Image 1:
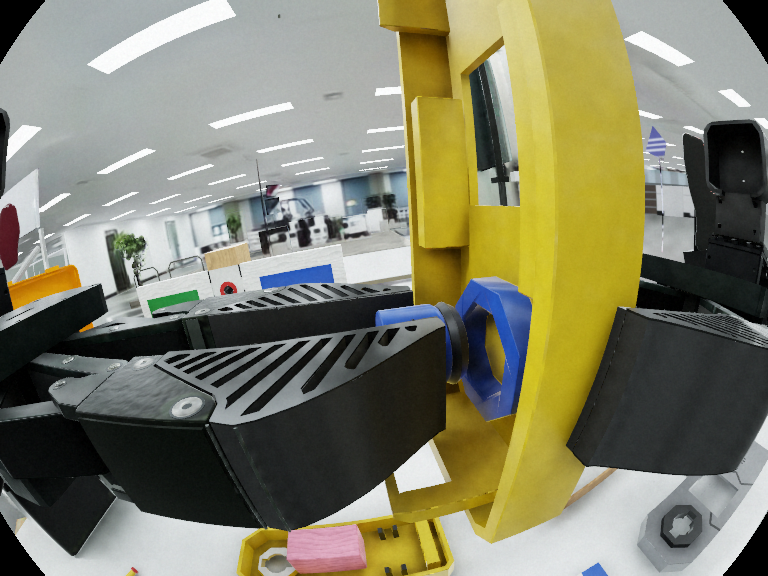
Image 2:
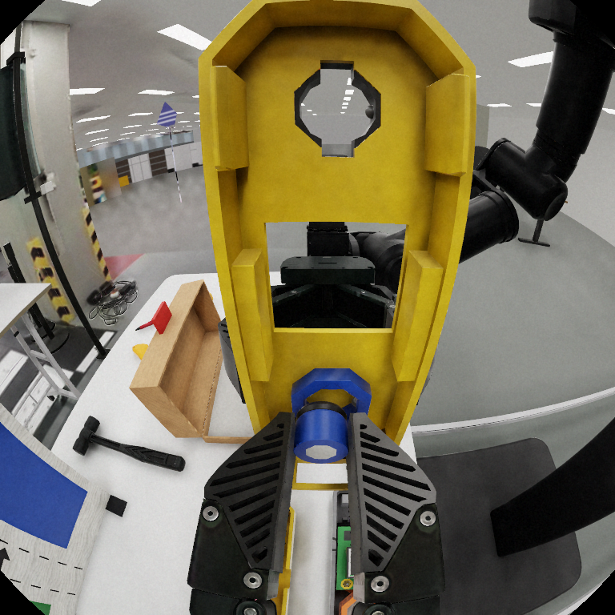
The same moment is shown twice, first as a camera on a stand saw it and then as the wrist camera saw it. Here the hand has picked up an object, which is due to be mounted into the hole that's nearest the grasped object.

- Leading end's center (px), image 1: [455, 341]
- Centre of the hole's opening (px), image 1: [479, 352]
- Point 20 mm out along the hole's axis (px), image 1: [405, 364]
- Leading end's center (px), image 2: [321, 413]
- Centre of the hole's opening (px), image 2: [330, 407]
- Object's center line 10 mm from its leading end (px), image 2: [321, 432]
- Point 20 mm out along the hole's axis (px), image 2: [331, 444]
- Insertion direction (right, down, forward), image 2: [0.04, -0.52, 0.86]
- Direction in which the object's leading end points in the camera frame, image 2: [0.04, -0.54, 0.84]
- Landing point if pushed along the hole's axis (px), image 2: [321, 404]
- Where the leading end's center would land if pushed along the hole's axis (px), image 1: [473, 338]
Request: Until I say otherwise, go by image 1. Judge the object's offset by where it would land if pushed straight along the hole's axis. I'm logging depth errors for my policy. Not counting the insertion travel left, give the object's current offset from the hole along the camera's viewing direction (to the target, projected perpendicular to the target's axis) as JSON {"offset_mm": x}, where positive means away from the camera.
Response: {"offset_mm": 2.6}
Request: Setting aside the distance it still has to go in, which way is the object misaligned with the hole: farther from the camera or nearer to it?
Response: Farther
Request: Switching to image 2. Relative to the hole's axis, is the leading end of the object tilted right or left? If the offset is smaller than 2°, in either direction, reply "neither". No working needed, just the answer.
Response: neither
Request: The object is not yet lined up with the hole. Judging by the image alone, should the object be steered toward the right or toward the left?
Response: Toward the right
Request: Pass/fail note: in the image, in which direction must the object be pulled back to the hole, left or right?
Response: Right
